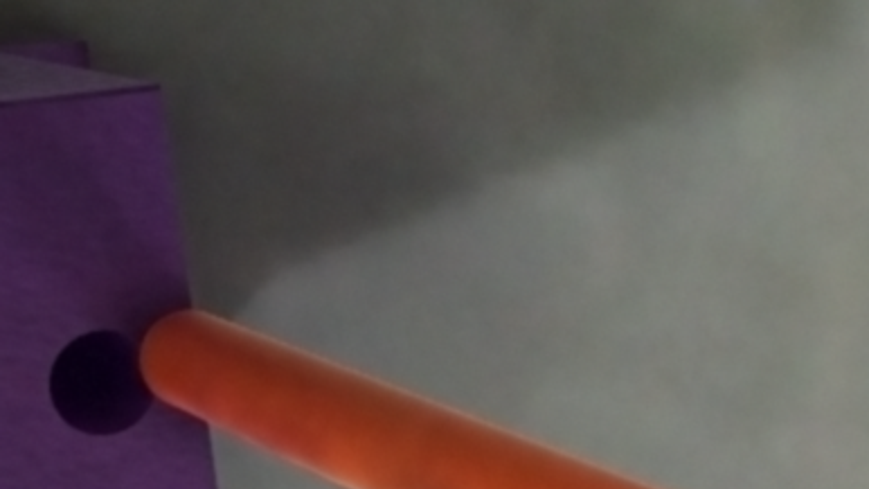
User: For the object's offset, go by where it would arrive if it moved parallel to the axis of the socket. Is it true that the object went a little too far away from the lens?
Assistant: Yes

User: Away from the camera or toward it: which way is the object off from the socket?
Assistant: away

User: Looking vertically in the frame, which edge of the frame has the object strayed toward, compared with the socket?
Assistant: The top edge

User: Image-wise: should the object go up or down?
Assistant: Down

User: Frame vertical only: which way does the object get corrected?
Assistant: Toward the bottom
